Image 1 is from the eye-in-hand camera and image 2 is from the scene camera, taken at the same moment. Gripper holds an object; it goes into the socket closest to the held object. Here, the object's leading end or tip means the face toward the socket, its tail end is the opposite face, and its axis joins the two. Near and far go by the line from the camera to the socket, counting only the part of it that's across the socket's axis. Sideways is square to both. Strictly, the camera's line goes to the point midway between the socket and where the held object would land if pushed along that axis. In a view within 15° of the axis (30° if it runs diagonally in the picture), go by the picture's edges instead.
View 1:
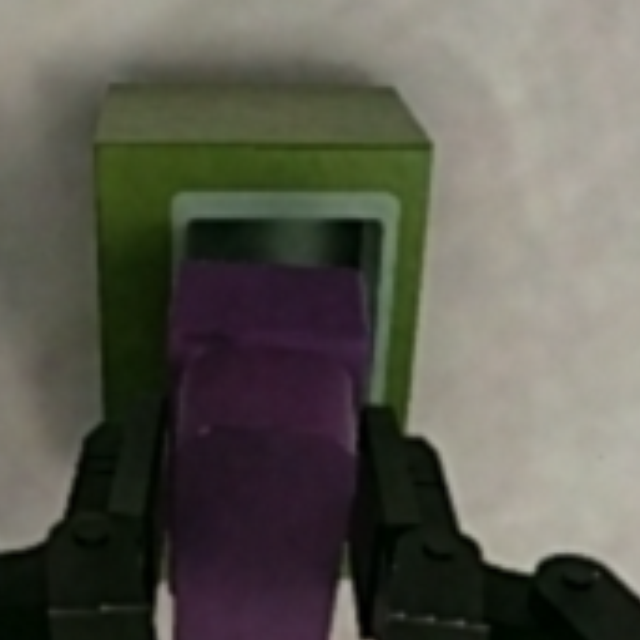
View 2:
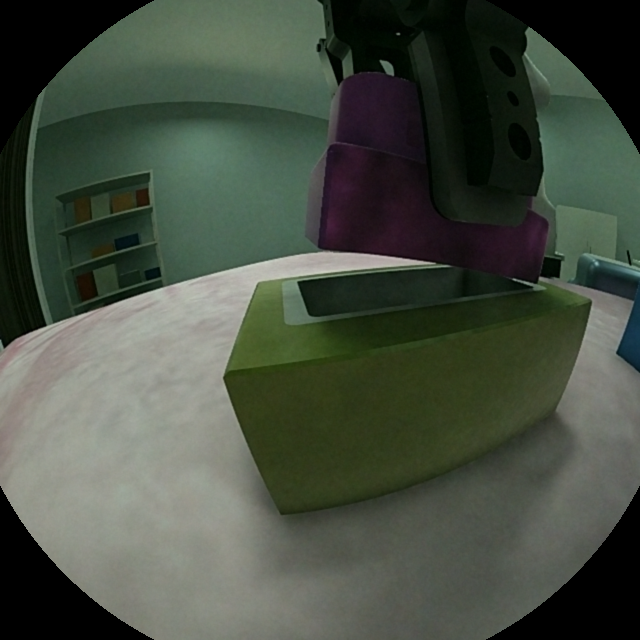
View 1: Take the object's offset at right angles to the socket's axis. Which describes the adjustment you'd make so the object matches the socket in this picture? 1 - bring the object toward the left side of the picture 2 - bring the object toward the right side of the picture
2
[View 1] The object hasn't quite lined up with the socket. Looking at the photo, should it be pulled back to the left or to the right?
It should be pulled back to the right.
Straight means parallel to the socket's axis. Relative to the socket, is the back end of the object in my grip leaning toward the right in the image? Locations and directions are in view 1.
No
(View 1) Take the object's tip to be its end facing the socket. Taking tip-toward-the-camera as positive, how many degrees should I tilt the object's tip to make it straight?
-9 degrees
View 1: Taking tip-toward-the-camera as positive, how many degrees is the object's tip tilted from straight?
9 degrees
